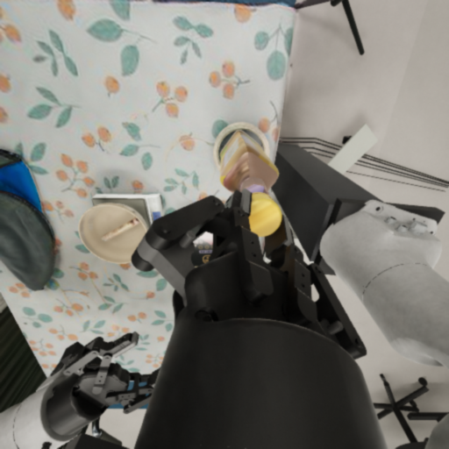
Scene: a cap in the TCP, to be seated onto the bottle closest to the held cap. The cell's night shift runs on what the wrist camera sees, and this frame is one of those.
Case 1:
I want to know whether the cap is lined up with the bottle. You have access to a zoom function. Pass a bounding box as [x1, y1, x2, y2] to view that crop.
[200, 160, 300, 260]
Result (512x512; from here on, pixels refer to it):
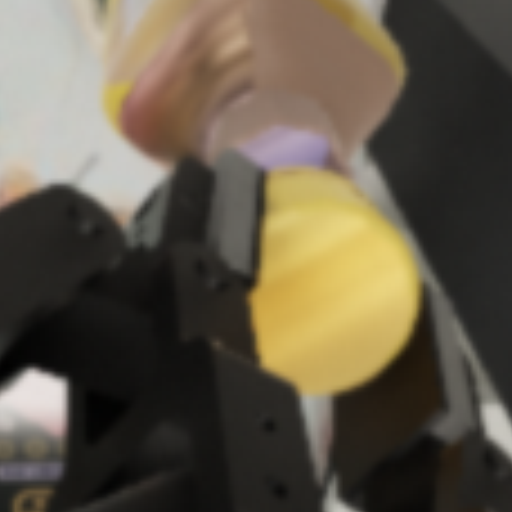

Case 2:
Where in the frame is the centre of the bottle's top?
x=283, y=184

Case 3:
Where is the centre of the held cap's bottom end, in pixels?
x=292, y=263

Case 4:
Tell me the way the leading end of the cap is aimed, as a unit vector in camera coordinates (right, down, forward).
[-0.07, -0.32, 0.95]

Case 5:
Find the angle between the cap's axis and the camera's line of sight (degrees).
19°

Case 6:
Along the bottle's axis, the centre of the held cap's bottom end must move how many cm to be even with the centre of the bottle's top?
3.50 cm

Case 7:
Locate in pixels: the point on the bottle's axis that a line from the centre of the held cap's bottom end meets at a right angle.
x=309, y=263

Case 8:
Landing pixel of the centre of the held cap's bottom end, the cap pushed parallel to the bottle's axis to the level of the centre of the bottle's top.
x=268, y=185

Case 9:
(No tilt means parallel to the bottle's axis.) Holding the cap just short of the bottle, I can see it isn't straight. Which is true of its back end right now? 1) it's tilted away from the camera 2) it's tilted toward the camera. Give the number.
2

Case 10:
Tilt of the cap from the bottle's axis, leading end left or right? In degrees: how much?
left, 7°
